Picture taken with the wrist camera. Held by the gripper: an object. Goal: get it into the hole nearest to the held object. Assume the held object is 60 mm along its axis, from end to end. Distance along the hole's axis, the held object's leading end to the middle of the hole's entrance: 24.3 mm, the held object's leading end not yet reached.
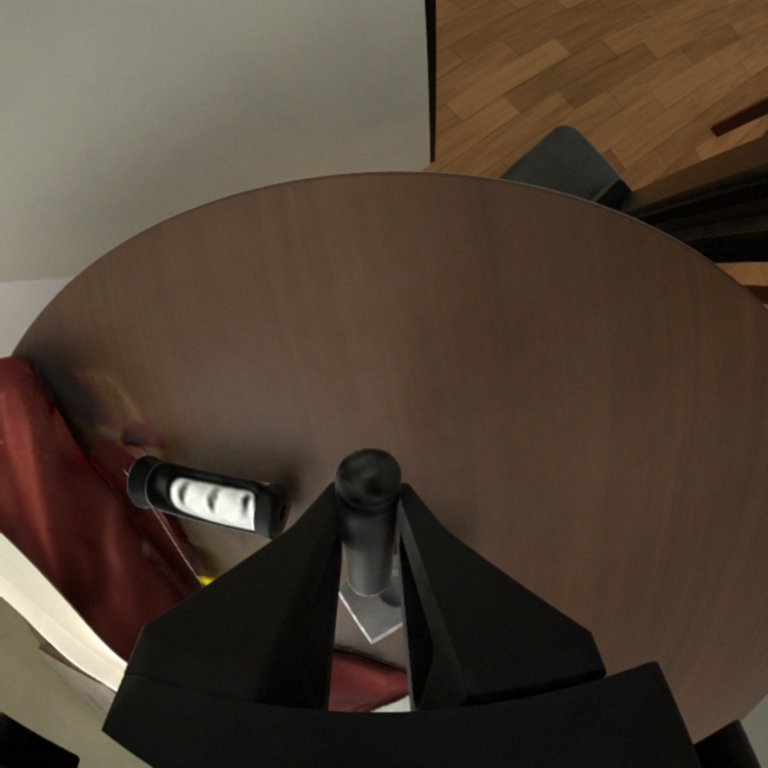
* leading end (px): [368, 581]
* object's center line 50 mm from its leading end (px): [366, 491]
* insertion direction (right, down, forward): [-0.01, 0.69, 0.73]
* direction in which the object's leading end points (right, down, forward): [-0.02, 0.85, 0.52]
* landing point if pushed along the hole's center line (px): [370, 594]

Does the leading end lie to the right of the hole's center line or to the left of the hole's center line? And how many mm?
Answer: left, 11.9 mm

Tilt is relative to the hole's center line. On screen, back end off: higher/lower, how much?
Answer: Higher, 15°

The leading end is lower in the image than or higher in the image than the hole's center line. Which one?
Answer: lower
